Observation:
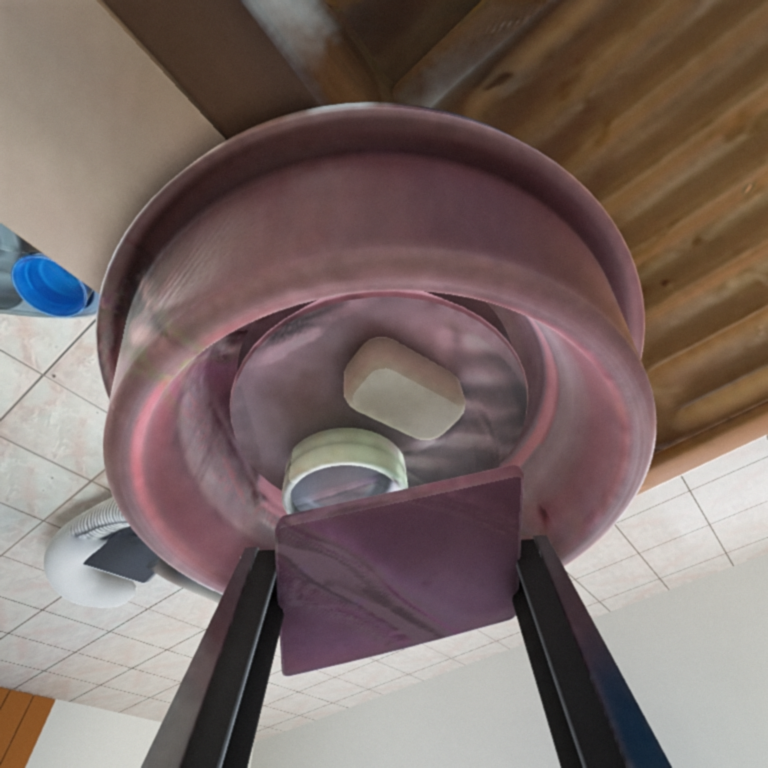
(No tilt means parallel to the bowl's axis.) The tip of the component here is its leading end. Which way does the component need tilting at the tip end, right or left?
Left
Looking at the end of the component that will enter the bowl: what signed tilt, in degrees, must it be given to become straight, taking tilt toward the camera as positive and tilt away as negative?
11°
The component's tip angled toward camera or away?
away
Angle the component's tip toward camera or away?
toward
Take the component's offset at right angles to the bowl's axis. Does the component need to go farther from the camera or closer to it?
Closer to the camera, by 20 mm.
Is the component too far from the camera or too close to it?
Too far from the camera, by 20 mm.
